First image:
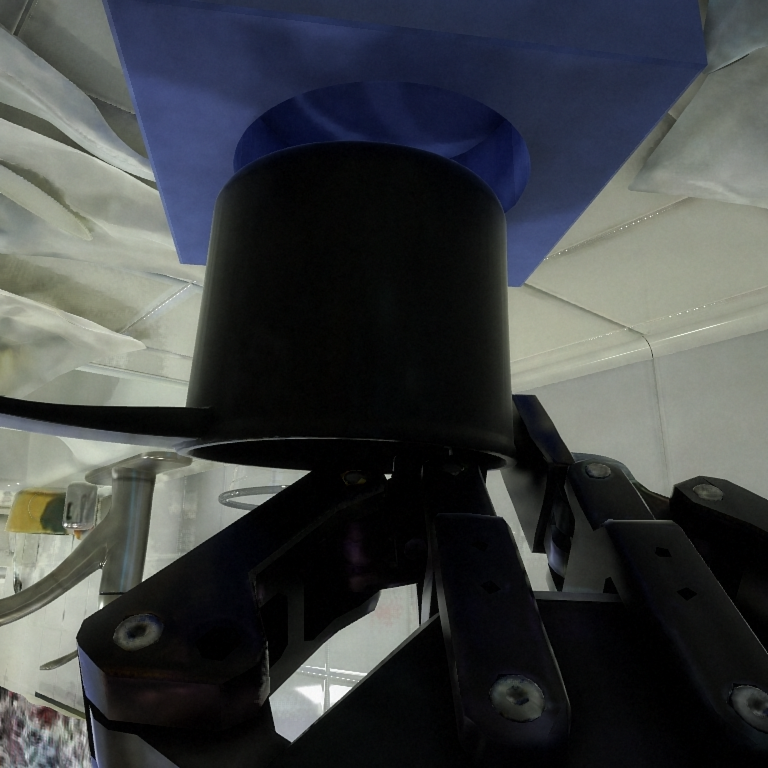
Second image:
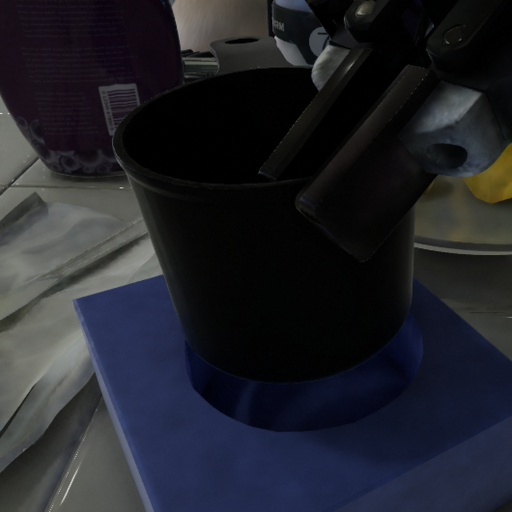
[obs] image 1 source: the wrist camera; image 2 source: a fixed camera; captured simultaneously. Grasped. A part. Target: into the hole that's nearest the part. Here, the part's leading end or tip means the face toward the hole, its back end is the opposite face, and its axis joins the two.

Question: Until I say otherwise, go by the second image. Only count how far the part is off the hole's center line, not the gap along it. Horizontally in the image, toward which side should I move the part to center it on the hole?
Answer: The right.
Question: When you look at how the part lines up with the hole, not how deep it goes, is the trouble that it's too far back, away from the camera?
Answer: Yes
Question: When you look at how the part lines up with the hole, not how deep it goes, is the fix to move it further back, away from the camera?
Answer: No
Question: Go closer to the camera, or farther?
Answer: Closer.
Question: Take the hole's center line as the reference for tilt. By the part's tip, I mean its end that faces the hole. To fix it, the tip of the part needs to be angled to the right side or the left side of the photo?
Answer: It needs to be angled to the left side.
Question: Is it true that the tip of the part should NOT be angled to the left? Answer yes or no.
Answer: no
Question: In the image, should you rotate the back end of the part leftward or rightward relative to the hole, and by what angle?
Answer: Rightward, 3°
